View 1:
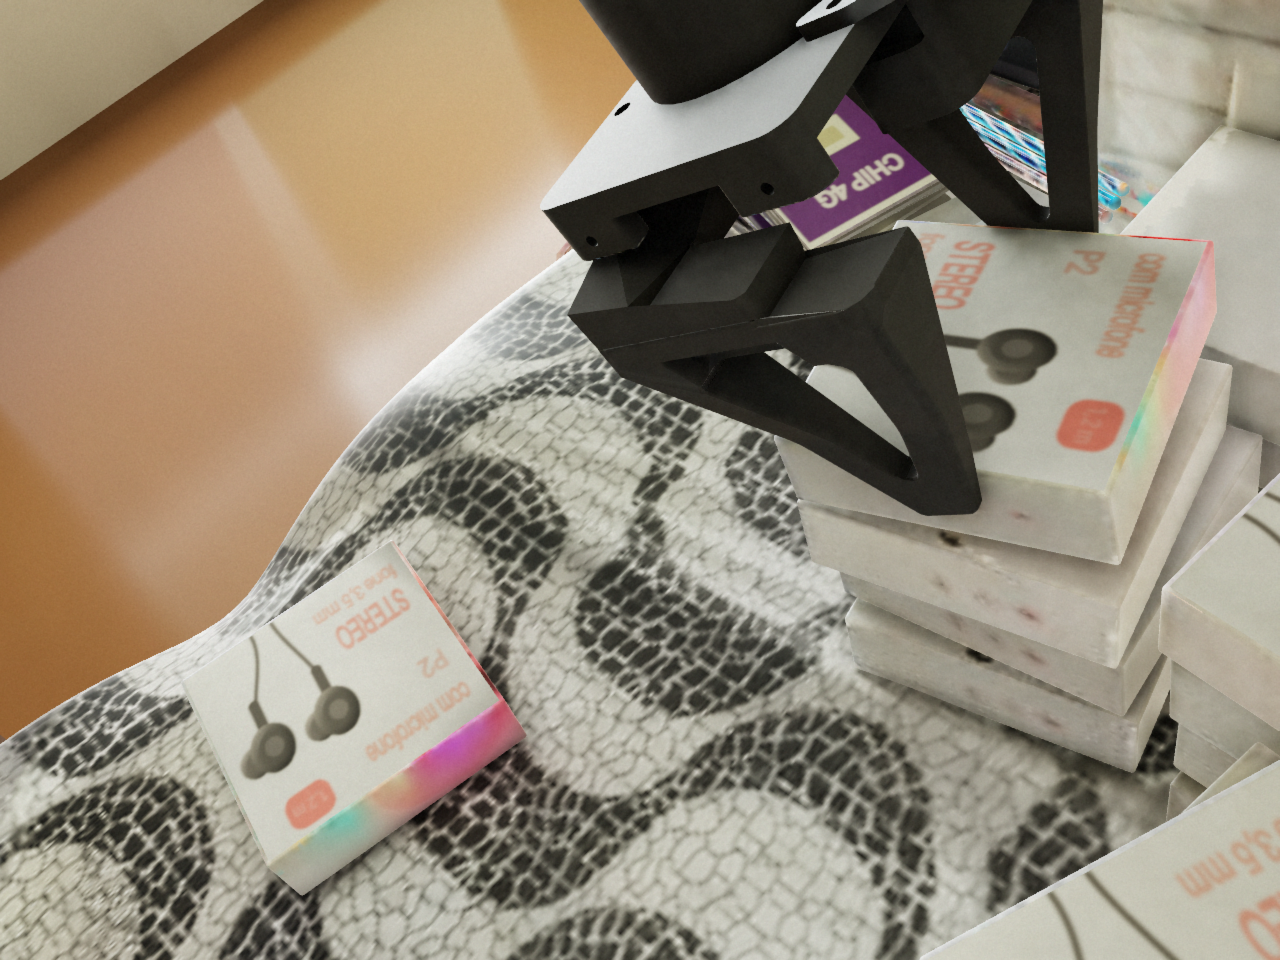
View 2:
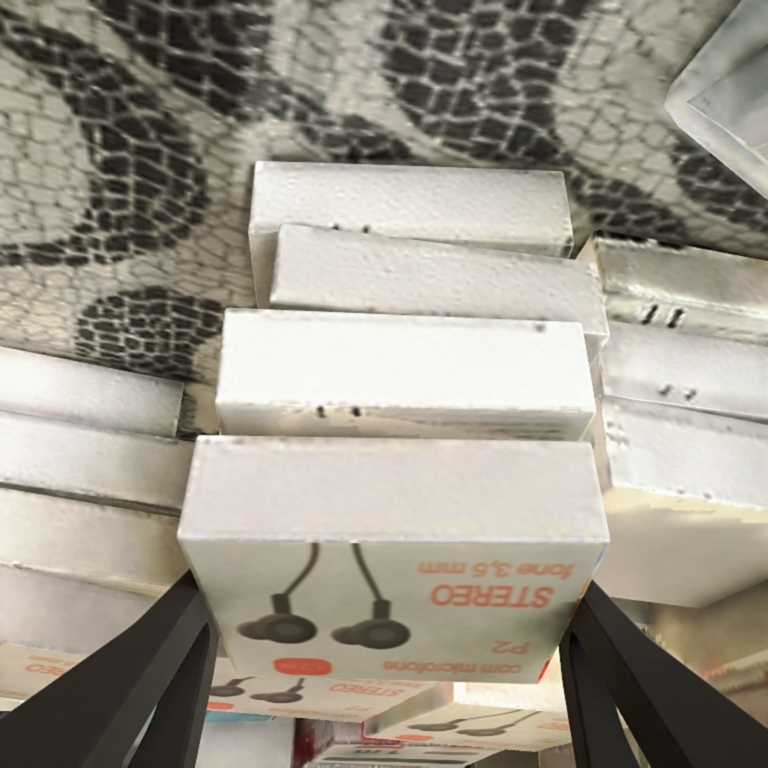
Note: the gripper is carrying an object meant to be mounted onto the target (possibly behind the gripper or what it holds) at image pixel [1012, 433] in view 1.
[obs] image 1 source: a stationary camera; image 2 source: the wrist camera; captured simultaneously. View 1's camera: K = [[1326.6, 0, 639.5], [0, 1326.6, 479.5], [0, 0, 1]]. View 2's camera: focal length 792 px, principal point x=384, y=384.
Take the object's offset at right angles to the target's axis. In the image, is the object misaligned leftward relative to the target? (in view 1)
Yes
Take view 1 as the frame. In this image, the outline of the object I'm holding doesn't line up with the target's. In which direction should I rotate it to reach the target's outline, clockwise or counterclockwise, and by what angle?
Clockwise, 3°.
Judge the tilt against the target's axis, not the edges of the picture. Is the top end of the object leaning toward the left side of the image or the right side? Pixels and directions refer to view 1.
Left side
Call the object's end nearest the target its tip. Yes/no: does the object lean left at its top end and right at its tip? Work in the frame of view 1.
yes
